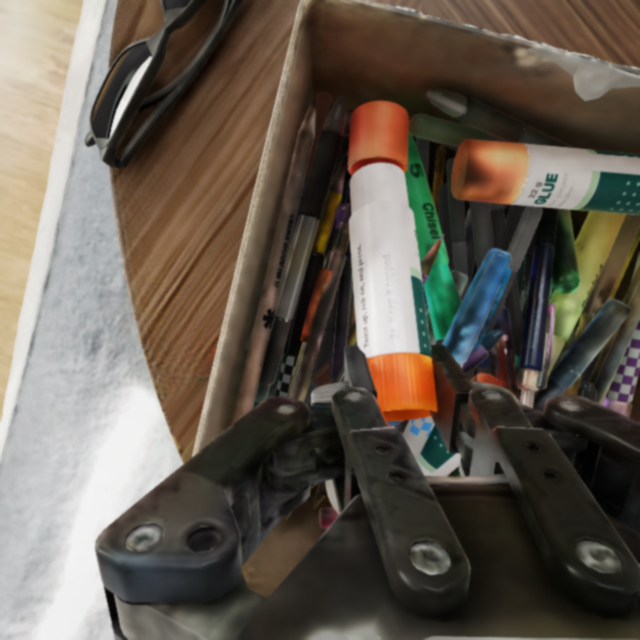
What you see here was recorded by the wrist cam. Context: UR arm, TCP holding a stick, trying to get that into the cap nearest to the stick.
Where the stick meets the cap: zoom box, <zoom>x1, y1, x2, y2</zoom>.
<zoom>280, 60, 580, 360</zoom>
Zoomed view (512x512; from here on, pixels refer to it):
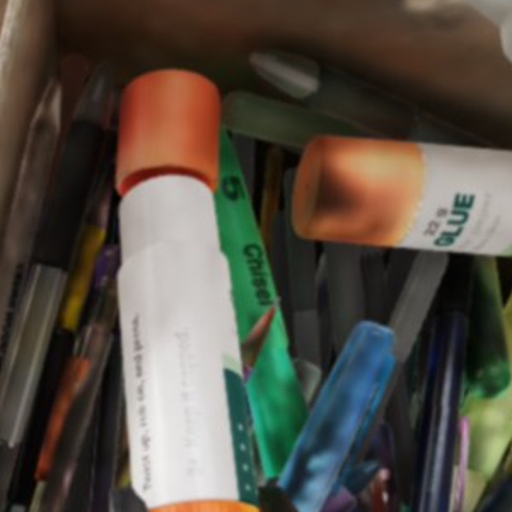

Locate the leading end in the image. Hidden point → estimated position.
[165, 207]

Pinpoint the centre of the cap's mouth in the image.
[166, 187]

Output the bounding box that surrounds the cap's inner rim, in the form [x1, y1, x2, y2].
[119, 166, 213, 206]

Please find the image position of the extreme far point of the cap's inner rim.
[165, 207]

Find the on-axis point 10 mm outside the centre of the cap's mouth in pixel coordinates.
[164, 224]

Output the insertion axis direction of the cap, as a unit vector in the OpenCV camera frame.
[0.05, -0.99, 0.10]

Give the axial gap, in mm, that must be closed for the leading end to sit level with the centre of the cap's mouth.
9 mm

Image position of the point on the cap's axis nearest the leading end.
[164, 219]

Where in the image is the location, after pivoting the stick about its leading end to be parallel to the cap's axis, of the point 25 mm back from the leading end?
[161, 305]

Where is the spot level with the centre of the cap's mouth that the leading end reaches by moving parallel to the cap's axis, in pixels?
[167, 174]

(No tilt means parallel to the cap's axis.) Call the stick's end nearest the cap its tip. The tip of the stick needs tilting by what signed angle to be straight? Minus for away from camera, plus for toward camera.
+15°

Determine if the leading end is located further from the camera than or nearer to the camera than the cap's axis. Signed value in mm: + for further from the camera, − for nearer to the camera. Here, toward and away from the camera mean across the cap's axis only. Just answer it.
-8

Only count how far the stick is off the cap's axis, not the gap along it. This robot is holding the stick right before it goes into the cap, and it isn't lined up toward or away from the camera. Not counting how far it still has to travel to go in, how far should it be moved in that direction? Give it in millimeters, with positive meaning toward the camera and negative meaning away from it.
-8 mm

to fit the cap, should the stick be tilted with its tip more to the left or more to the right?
right

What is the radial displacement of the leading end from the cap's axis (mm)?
8 mm
